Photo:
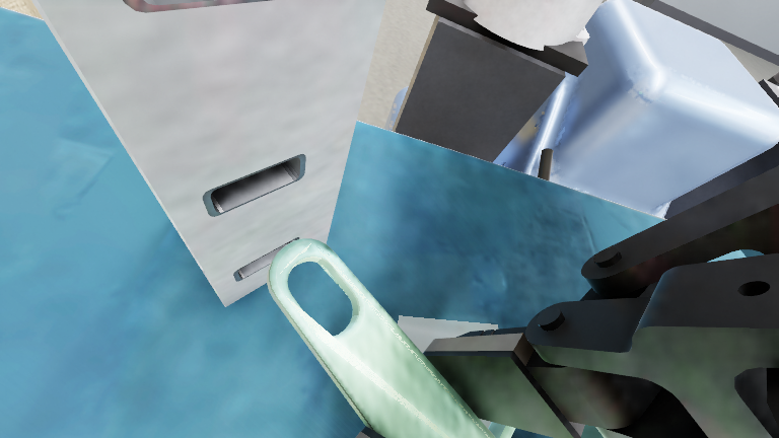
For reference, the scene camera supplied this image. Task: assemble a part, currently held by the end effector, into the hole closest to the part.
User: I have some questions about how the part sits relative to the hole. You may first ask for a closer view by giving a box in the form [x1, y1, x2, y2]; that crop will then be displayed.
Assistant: [90, 18, 510, 438]
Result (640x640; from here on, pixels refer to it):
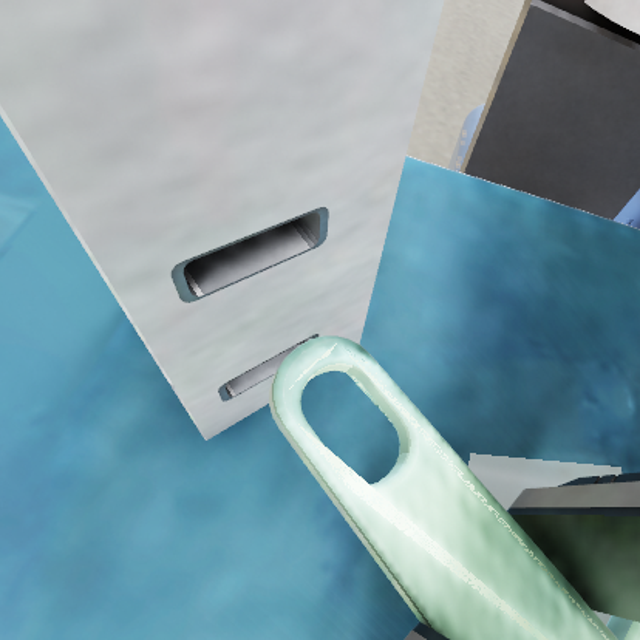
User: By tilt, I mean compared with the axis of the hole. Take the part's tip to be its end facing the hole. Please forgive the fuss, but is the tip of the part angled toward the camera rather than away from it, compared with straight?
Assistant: Yes
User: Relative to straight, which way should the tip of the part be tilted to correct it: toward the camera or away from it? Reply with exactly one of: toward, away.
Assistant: away
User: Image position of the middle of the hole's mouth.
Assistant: (258, 253)
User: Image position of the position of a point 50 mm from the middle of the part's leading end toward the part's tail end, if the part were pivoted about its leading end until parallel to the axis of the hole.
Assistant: (484, 611)
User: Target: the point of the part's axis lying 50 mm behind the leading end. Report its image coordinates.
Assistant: (473, 582)
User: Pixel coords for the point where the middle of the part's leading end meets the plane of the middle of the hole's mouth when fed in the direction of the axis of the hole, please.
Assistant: (256, 291)
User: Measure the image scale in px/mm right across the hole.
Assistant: 6.5
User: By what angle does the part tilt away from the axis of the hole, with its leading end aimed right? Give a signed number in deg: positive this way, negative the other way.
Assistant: -1
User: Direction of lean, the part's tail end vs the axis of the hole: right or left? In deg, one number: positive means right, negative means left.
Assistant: 1
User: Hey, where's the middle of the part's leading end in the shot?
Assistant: (297, 349)
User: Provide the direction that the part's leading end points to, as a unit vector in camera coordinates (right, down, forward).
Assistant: [-0.60, -0.80, 0.00]
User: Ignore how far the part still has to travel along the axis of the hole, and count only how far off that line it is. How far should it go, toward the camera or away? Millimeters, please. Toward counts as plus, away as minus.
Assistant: +10.1 mm
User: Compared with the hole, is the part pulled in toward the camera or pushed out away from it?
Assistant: Pushed out
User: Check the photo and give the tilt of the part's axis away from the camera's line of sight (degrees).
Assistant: 83°
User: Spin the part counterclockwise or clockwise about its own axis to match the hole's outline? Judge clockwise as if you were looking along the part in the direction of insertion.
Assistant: Counterclockwise
